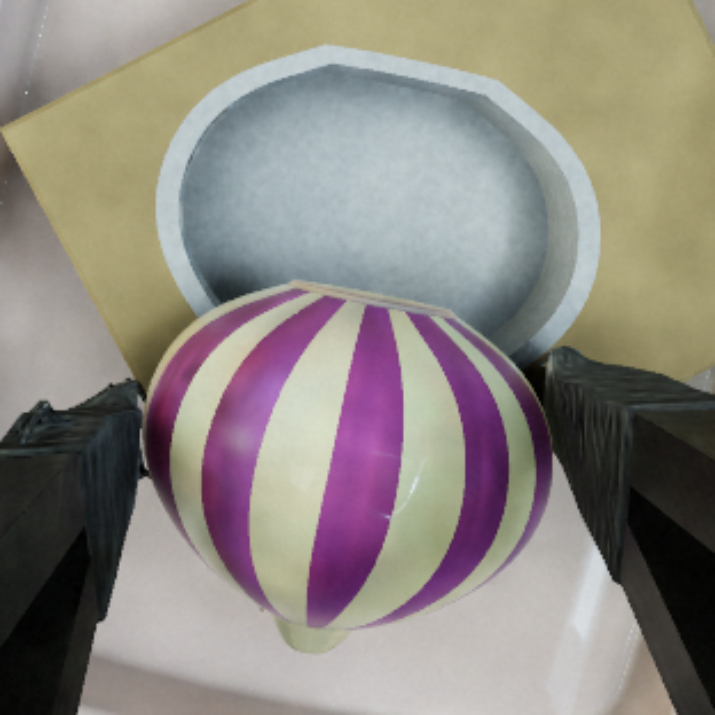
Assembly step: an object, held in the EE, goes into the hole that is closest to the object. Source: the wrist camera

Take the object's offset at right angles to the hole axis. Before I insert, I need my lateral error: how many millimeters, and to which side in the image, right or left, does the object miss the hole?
5 mm, left
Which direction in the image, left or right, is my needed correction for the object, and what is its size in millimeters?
Right, 5 mm
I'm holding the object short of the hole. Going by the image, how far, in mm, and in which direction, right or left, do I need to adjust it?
5 mm, right
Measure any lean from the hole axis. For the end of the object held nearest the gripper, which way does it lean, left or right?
left
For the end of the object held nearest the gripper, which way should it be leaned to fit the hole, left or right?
right
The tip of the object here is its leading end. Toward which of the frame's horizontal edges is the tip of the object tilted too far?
Toward the bottom edge
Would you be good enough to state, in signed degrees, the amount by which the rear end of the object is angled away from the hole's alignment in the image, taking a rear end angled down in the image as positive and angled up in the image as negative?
-3.1°
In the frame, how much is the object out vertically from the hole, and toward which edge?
30 mm, toward the bottom edge
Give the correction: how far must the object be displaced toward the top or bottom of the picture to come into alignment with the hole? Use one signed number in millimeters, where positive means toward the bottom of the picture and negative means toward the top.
-30 mm
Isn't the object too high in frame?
No
